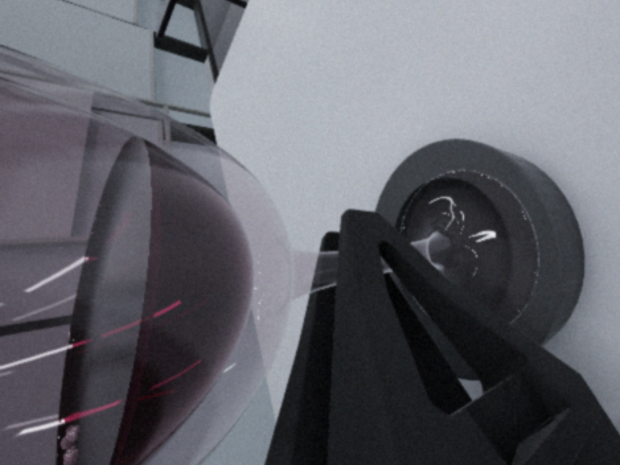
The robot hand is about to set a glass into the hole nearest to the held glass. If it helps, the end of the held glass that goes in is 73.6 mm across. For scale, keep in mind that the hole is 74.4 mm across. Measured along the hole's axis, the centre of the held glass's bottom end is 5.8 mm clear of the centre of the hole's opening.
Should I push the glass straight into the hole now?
No. Tilt the glass's tail end 3.1° away from the camera, pivoting on its leading end. Move the glass 14.6 mm away from the camera. Then guide it straight in.
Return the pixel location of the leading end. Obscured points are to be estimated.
(460, 247)
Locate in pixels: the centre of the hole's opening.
(443, 249)
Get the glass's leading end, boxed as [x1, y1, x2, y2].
[402, 170, 538, 332]
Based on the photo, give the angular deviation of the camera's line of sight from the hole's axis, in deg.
37.1°
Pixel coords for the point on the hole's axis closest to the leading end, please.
(436, 250)
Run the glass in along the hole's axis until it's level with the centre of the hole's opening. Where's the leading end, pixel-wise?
(467, 246)
